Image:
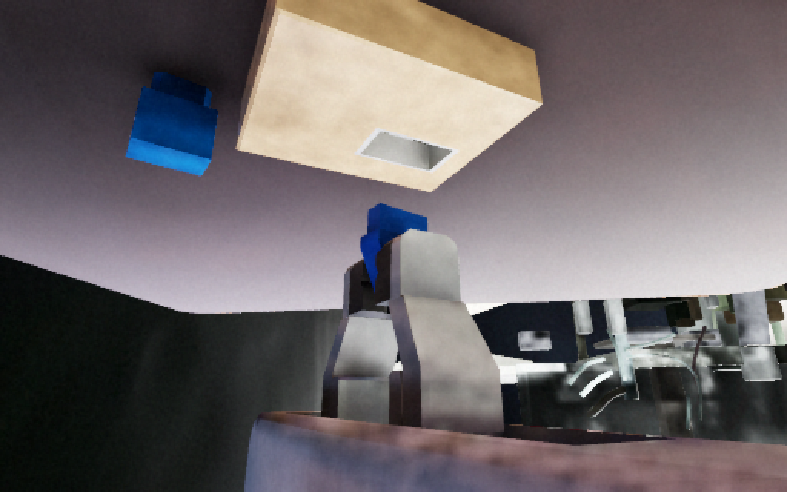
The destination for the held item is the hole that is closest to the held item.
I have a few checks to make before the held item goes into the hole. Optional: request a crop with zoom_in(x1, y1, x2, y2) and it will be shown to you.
zoom_in(310, 110, 510, 310)
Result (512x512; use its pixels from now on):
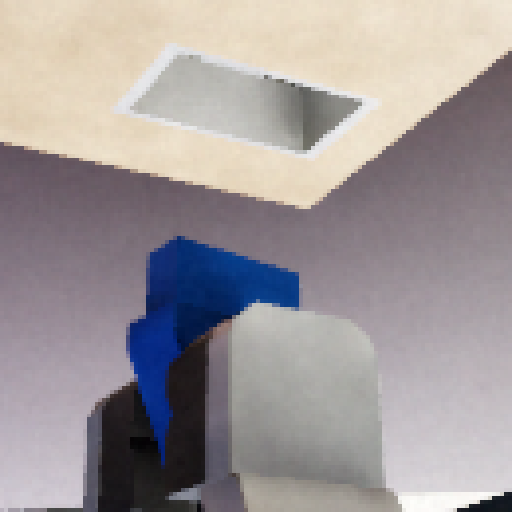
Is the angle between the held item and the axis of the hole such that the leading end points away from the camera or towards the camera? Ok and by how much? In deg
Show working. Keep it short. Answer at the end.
Leading end at (225, 264)
10 mm back along its center line: (224, 343)
If it were straight, that would be at (226, 343)
The difference has a component of 0.2 px towards the camera
At about 2.85 px/mm, that's 0.2 / 2.85 = 0.1 mm
Its back end leans asin(0.1 / 10) = 1° that way, so its leading end points away from the camera
Final answer: Away, 1°
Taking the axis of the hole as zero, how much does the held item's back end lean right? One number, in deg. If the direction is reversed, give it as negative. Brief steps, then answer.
Leading end at (225, 264)
10 mm back along its center line: (224, 343)
If it were straight, that would be at (226, 343)
The difference has a component of 1.9 px left
At about 8.61 px/mm, that's 1.9 / 8.61 = 0.2 mm
Its back end leans asin(0.2 / 10) = 1° that way, so its leading end points right
Final answer: -1
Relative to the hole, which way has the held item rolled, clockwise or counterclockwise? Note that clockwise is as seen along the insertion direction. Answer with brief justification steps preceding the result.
Across its leading end, its midline runs from (161, 245) to (283, 281)
Matched to the hole, that would run from (156, 249) to (290, 277)
So it's rolled about 9° clockwise
Final answer: Clockwise
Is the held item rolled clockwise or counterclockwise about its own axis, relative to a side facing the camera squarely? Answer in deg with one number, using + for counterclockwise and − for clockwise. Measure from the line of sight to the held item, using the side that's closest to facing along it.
-35
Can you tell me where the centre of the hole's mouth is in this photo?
(246, 106)
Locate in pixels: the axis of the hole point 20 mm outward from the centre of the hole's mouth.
(250, 253)
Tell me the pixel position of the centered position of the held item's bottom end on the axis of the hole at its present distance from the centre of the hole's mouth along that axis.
(250, 261)
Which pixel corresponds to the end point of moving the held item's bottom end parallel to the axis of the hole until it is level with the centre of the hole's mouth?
(222, 109)
